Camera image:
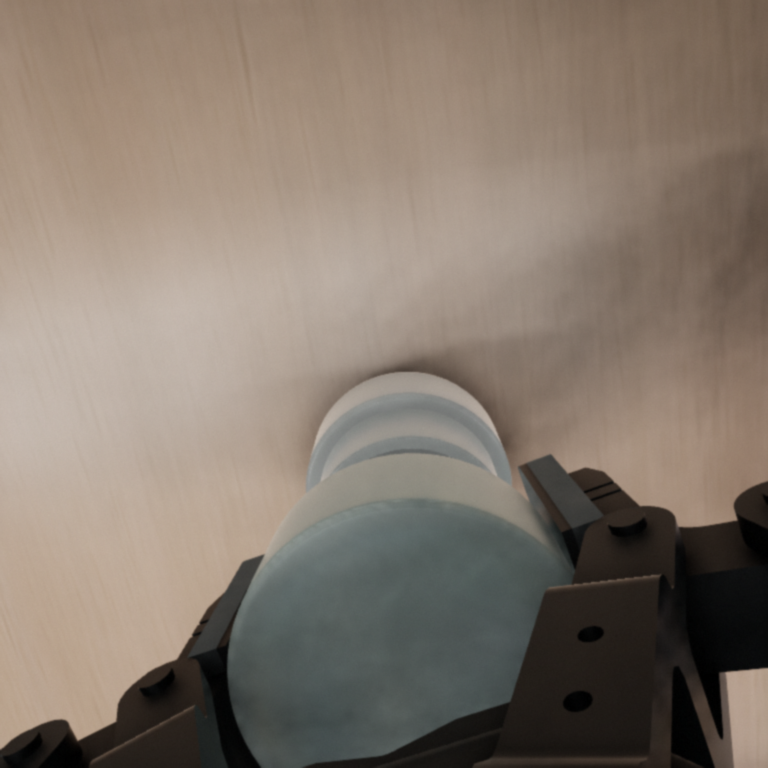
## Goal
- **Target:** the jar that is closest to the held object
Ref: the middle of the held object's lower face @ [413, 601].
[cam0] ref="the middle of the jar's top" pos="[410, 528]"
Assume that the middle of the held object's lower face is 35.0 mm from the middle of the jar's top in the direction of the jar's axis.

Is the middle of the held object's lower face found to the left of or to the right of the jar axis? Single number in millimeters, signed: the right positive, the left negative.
-0.4
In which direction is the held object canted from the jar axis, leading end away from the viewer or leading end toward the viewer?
Away
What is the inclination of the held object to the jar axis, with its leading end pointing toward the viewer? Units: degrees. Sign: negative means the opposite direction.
-7
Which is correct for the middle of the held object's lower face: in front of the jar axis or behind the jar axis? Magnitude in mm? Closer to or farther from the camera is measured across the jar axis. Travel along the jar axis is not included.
In front, 4.9 mm
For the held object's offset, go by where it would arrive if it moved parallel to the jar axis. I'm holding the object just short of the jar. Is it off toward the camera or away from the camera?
It's off toward the camera.
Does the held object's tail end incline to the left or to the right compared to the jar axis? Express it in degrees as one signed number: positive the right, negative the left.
-1
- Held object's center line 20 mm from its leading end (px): [414, 669]
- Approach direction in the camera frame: [0.01, -0.29, 0.96]
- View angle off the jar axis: 29 degrees
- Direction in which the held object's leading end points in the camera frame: [0.03, -0.18, 0.98]
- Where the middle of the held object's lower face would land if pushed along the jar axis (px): [407, 508]
